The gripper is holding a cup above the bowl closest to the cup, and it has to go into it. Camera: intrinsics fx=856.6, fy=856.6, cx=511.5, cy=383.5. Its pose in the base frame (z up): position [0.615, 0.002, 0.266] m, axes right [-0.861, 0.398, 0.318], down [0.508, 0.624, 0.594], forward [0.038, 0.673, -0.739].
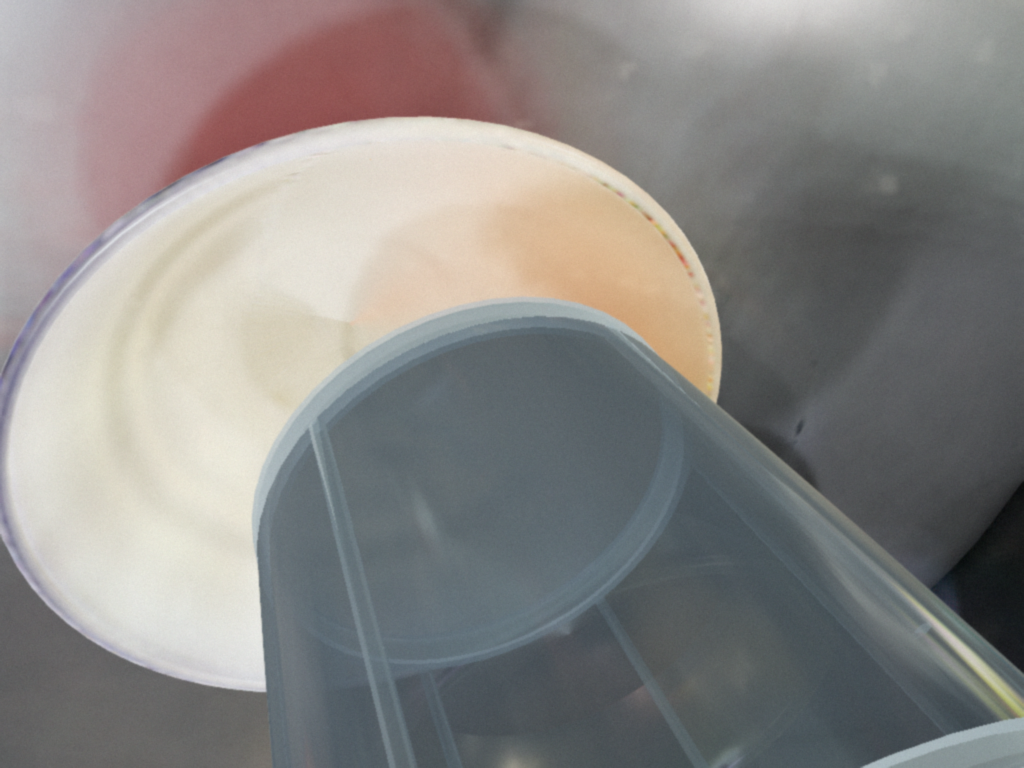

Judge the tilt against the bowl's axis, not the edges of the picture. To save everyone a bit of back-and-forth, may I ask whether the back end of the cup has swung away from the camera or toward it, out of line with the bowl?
Toward
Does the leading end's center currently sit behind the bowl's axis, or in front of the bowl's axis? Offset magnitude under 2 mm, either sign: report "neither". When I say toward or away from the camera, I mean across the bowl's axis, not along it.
behind
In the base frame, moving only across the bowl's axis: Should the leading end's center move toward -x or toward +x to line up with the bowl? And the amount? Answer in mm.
16 mm +x
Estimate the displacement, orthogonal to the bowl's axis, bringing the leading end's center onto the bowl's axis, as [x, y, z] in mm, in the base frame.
[15.8, -15.9, 0.0]
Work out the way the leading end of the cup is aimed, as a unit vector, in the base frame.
[0.06, 0.02, -1.00]
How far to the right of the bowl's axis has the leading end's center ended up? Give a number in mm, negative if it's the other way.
19
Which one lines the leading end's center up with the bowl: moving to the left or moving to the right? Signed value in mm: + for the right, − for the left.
-19
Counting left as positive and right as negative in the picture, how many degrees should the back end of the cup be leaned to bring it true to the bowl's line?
3°
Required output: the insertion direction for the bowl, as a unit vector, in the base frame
[0.00, 0.00, -1.00]
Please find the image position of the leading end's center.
[479, 490]
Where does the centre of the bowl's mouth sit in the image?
[401, 472]
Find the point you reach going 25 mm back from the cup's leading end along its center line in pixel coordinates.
[510, 550]
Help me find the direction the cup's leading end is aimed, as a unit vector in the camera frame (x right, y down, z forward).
[-0.36, -0.55, 0.75]
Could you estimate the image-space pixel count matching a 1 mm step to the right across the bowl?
3.5
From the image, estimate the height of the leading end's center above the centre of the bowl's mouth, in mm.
6
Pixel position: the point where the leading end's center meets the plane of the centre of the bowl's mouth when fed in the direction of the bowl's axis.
[473, 475]
